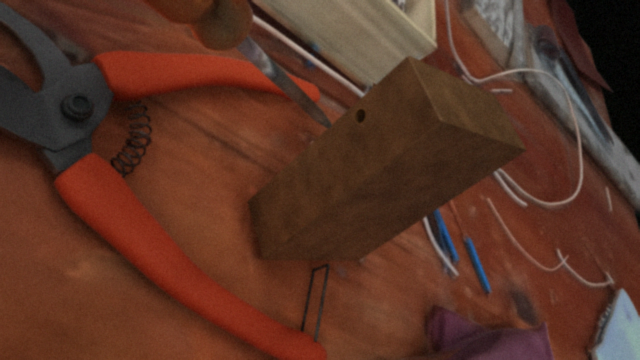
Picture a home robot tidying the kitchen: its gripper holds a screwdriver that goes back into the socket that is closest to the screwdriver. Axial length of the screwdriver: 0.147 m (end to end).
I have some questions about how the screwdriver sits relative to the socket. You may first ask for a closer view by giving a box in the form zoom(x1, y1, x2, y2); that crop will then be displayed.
zoom(240, 40, 410, 210)
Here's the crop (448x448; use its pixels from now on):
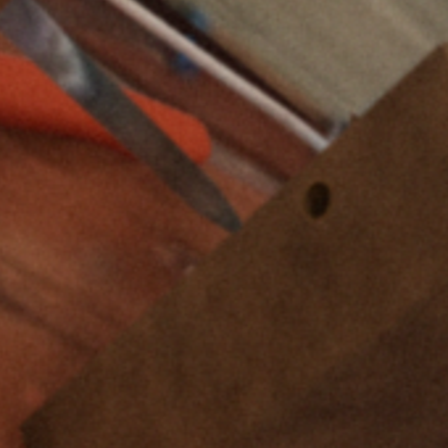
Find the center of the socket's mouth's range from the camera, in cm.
19.5 cm
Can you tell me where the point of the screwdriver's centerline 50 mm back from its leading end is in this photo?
[51, 53]
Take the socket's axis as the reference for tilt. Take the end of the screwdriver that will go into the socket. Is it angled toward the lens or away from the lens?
Away from the lens
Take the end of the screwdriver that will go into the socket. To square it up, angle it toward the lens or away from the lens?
Toward the lens
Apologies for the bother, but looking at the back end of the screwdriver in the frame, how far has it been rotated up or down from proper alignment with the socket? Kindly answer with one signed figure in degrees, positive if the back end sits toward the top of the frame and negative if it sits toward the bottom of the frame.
+14°
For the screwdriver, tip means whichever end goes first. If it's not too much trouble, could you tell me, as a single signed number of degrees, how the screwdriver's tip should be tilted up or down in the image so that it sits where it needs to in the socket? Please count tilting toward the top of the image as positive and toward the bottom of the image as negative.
+14°
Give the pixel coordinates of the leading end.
[233, 224]
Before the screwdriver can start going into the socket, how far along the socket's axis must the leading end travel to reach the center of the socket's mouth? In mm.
14.8 mm
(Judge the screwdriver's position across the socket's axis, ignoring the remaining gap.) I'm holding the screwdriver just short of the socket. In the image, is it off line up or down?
down
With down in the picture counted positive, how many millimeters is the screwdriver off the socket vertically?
6.2 mm
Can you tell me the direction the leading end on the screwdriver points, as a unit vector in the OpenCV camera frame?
[0.38, 0.25, 0.89]
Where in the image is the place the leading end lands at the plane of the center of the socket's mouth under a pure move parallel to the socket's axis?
[308, 244]
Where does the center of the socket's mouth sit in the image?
[317, 200]
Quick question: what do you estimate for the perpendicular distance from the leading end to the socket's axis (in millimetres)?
6.2 mm
